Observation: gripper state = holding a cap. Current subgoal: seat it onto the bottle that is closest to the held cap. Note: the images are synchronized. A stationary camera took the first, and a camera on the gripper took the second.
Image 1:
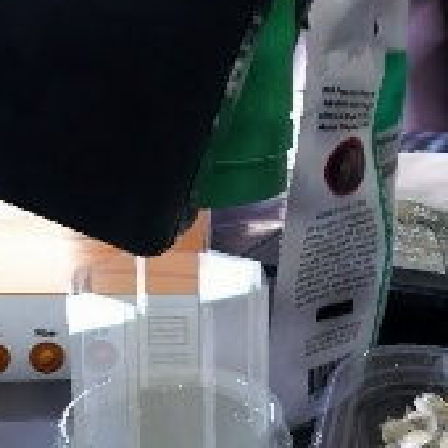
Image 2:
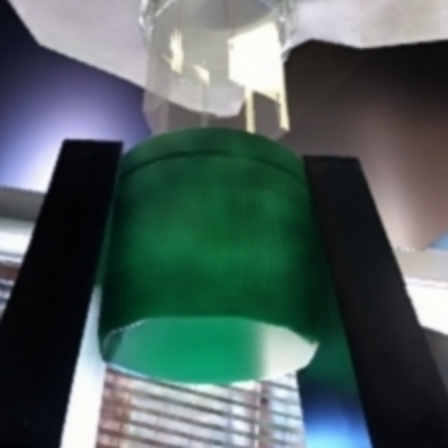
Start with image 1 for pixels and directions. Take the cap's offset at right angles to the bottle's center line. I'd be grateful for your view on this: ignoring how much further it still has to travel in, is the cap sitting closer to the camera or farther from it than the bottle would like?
farther
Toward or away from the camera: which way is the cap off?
Away from the camera
